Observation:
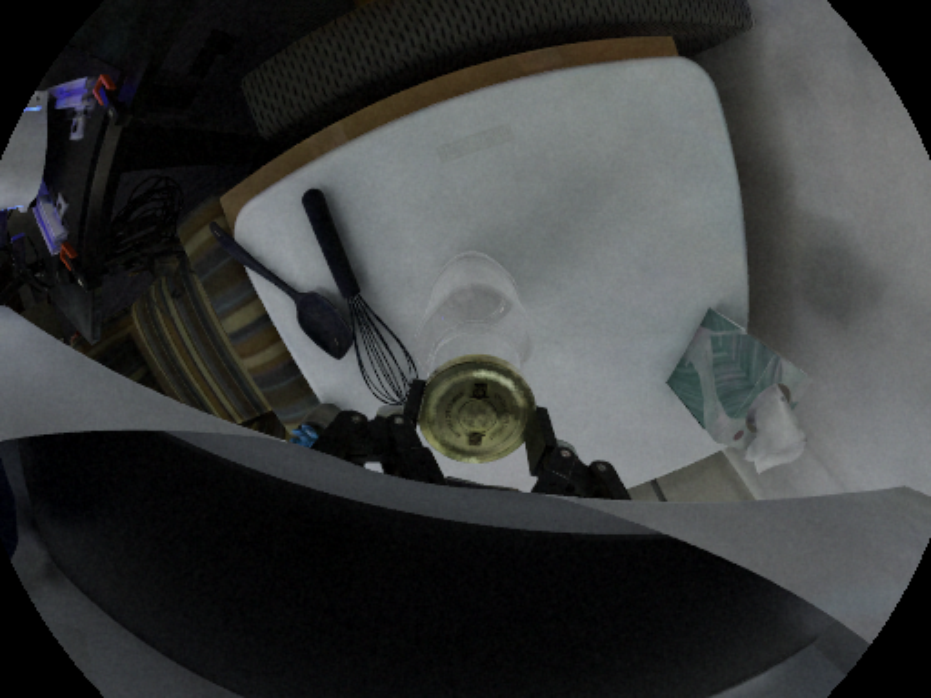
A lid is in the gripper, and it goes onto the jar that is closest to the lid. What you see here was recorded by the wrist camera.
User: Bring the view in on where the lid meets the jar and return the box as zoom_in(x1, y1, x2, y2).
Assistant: zoom_in(400, 300, 590, 490)
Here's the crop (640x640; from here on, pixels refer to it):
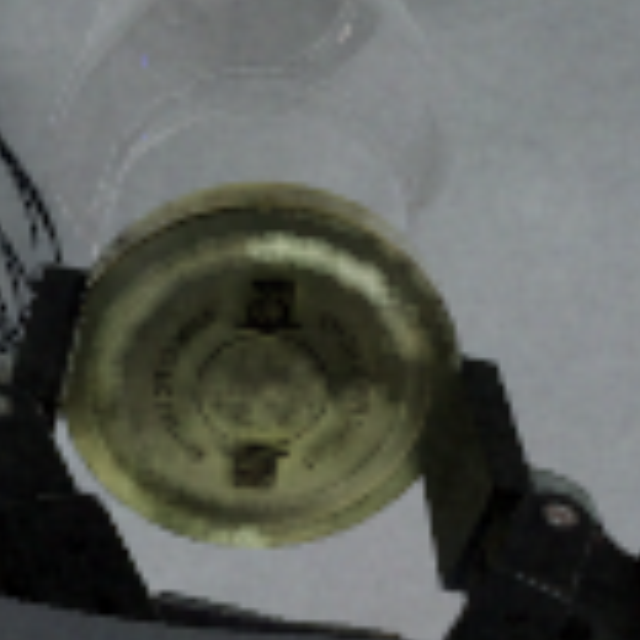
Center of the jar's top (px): [256, 252]
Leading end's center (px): [258, 360]
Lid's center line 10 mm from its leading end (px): [260, 390]
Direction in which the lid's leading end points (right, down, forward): [-0.01, -0.33, 0.94]
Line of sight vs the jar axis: 31.1°
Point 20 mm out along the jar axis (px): [258, 313]
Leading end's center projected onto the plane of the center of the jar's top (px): [256, 291]
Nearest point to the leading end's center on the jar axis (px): [258, 319]
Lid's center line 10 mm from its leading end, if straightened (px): [259, 396]
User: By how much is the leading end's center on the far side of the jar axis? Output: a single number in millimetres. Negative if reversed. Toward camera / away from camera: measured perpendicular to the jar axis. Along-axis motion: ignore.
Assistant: 8.5
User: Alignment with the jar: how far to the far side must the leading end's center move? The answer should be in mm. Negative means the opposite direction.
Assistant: -8.5
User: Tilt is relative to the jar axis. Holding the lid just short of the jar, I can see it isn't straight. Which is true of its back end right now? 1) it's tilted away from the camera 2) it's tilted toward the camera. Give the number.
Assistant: 2
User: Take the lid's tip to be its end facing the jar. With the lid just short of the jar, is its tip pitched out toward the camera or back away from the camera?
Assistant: Back away from the camera
